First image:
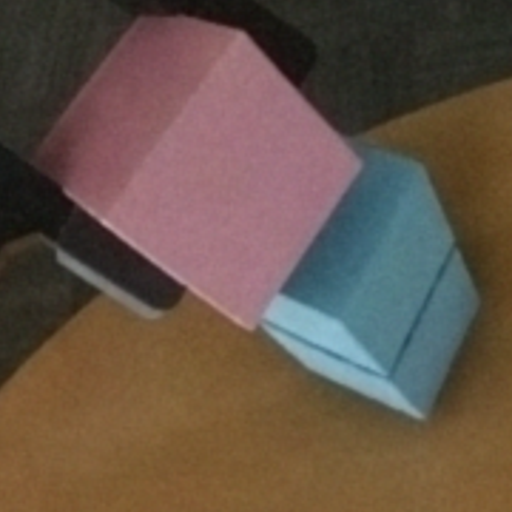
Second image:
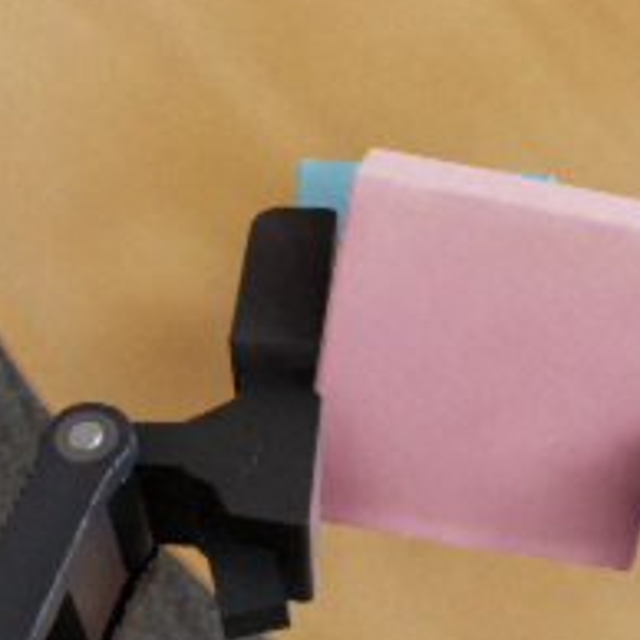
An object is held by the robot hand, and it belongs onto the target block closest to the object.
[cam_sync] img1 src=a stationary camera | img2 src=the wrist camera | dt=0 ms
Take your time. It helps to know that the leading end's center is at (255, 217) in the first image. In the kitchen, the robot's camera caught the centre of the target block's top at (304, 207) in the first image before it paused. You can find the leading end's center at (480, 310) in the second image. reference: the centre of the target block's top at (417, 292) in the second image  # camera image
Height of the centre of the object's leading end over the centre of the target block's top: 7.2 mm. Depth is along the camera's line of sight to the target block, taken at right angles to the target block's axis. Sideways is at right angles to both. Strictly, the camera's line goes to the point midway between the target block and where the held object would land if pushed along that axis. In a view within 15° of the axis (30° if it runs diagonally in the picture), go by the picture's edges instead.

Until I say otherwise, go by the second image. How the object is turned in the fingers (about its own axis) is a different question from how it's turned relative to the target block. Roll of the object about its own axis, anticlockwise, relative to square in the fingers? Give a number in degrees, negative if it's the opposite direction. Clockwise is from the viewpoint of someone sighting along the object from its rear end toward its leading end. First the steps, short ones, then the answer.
Across its leading end, its midline runs from (342, 284) to (616, 335)
Square in the fingers, that would run from (340, 303) to (619, 316)
So it's rolled about 8° clockwise
Answer: -8

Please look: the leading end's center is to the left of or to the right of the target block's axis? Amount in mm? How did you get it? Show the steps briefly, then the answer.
Leading end at (480, 310), target block at (417, 292)
Gap along the axis ≈ 7.2 mm
Pushed straight on, it lands at (477, 319)
Its miss has a component of 59.6 px to the right
Scale that way ≈ 8.83 px/mm
Offset = 59.6 / 8.83 = 6.7 mm
Answer: 6.7 mm right

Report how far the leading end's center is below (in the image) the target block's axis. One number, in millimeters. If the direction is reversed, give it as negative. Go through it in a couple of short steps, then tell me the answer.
Leading end at (480, 310), target block at (417, 292)
Gap along the axis ≈ 7.2 mm
Pushed straight on, it lands at (477, 319)
Its miss has a component of 26.4 px toward the bottom of the picture
Scale that way ≈ 8.74 px/mm
Offset = 26.4 / 8.74 = 3.0 mm
Answer: 3.0

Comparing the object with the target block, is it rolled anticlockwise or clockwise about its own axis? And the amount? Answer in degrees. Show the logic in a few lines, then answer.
Across its leading end, its midline runs from (342, 284) to (616, 335)
Matched to the target block, that would run from (340, 302) to (619, 318)
So it's rolled about 7° clockwise
Answer: 7 degrees clockwise

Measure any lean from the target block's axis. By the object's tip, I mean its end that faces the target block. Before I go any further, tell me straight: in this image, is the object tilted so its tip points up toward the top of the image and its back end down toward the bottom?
Yes

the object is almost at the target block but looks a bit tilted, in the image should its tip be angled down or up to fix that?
its tip should be angled down.
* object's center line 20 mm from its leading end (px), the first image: (171, 142)
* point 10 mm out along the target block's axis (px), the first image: (284, 178)
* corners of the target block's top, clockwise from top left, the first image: (278, 106), (425, 161), (338, 323), (189, 251)
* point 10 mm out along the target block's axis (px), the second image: (418, 277)
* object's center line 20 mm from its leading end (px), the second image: (492, 355)
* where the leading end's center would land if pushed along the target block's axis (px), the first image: (271, 237)
